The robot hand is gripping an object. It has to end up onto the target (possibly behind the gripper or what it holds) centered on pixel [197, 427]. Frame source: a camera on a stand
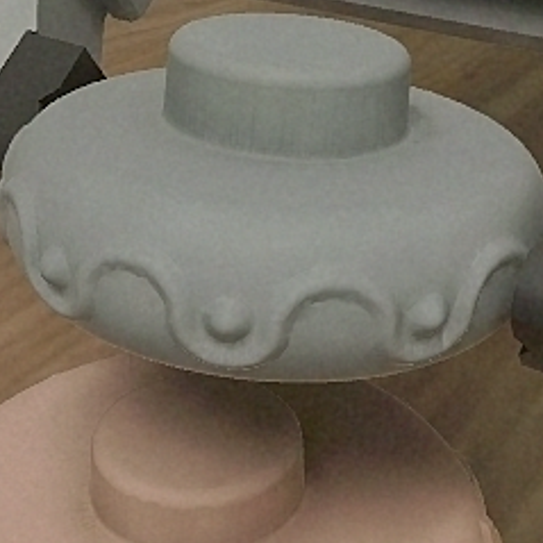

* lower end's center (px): (275, 266)
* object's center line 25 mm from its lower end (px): (290, 55)
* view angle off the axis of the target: 53°
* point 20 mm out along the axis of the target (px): (194, 286)
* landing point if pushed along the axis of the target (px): (272, 415)
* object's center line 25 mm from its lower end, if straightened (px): (279, 59)

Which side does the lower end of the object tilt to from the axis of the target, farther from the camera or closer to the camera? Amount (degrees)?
closer, 4°
